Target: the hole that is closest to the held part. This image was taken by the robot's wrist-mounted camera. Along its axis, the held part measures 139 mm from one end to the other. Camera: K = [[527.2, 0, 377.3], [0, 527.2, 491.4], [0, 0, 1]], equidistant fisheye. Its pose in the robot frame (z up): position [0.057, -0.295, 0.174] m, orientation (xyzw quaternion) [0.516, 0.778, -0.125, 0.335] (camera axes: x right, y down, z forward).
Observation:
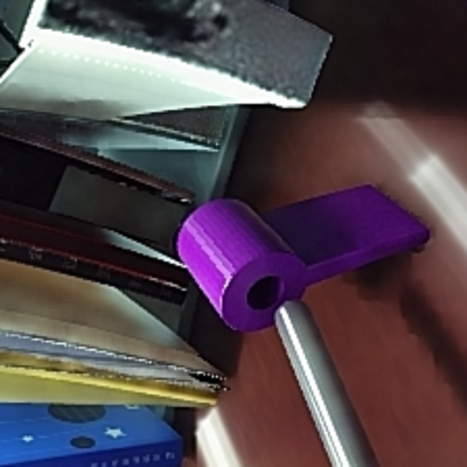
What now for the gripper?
Tilt the held part's tail end 13° right, pivoting on its leading end. Move the held part 2.4 mm left and 6.1 mm to the near side. Then guide it straight in.
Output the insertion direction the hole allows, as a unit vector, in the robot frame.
[-0.39, -0.92, 0.00]
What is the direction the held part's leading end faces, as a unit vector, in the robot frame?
[-0.57, -0.82, -0.11]
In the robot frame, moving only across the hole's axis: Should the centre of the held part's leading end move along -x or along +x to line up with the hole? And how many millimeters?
-x, 1.1 mm
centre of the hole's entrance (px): x=265, y=293
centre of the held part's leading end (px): x=289, y=307
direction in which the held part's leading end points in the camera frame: [-0.38, -0.88, 0.30]
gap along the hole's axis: 4.4 mm
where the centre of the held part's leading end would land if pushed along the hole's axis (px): x=282, y=299
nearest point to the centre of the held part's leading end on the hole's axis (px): x=273, y=302
